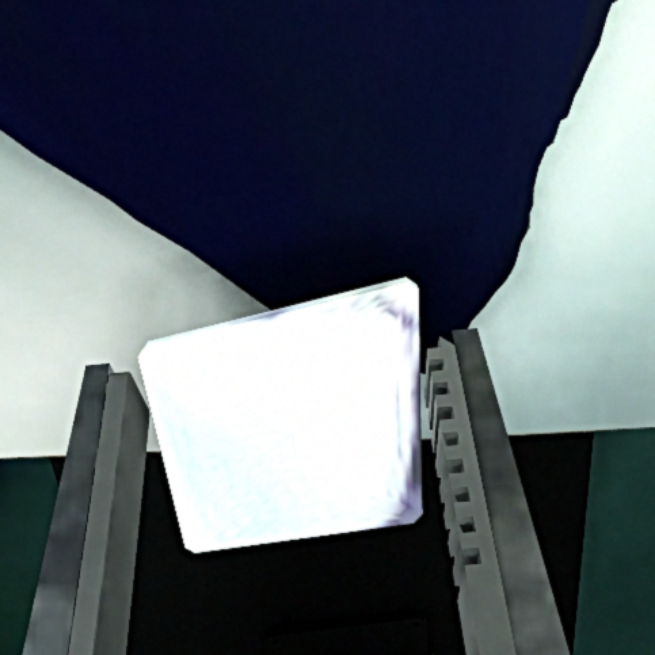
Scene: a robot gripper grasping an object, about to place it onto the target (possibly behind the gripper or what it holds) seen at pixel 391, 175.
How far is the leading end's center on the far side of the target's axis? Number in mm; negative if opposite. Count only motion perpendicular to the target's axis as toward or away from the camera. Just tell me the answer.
24.1

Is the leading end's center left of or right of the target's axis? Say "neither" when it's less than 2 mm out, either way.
left

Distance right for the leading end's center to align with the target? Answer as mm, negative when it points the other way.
28.0

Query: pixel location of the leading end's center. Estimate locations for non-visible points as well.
(291, 421)

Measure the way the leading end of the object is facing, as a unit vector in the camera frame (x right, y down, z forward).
[0.00, -0.44, 0.90]

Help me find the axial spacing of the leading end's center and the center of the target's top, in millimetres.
30.3

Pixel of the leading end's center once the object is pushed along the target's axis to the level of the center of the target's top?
(284, 343)

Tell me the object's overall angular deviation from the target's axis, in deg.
3.6
